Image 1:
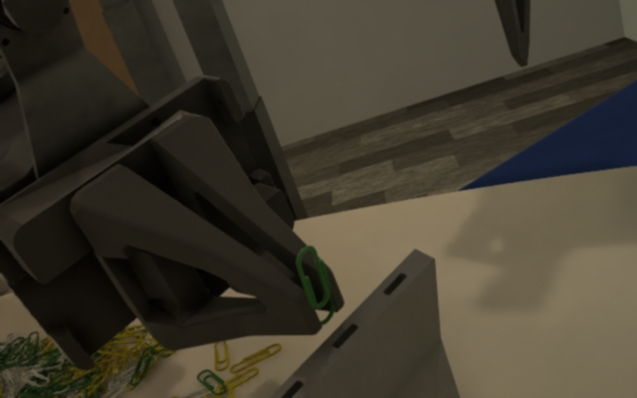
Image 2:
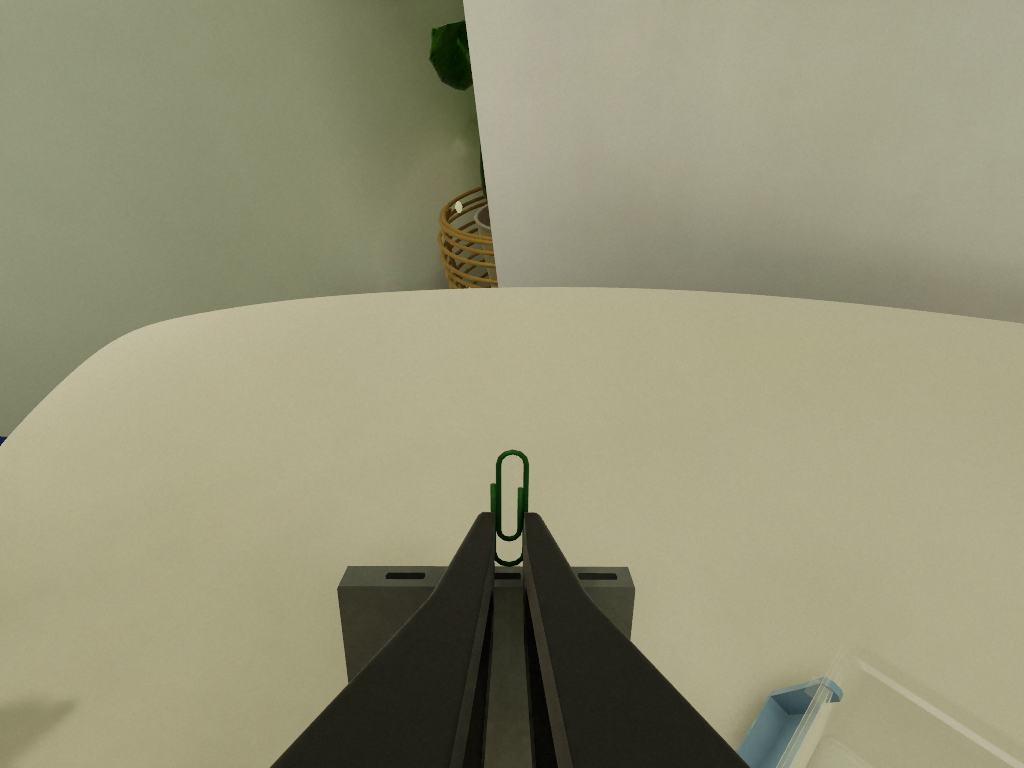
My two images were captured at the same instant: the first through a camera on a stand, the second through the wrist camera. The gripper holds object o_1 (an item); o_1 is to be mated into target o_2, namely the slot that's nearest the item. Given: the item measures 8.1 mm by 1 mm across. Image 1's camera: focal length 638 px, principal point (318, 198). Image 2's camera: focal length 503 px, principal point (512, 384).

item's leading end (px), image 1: (327, 321)
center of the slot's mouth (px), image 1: (345, 335)
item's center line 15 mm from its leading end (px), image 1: (316, 285)
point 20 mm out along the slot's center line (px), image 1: (334, 290)
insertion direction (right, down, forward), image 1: [0.17, 0.73, 0.66]
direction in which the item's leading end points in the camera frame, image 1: [0.20, 0.74, 0.64]
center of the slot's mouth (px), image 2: (501, 576)
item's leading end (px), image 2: (509, 566)
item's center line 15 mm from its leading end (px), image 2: (509, 509)
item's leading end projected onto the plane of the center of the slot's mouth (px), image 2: (508, 587)
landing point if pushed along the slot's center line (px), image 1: (331, 333)

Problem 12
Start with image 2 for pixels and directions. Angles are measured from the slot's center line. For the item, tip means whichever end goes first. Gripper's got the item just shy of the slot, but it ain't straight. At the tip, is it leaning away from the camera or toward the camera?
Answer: Away

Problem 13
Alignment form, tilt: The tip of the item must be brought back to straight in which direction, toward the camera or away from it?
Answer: The tip must be brought back 2° toward the camera.

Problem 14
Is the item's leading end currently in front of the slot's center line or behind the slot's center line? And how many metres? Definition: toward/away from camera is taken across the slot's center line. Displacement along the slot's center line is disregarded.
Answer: 0.0039 m in front

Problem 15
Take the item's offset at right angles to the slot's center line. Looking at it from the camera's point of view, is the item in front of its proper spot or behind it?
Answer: front

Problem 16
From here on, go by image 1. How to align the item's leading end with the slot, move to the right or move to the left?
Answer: right

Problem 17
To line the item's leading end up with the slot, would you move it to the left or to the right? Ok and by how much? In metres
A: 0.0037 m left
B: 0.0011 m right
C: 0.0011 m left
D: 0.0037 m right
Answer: D
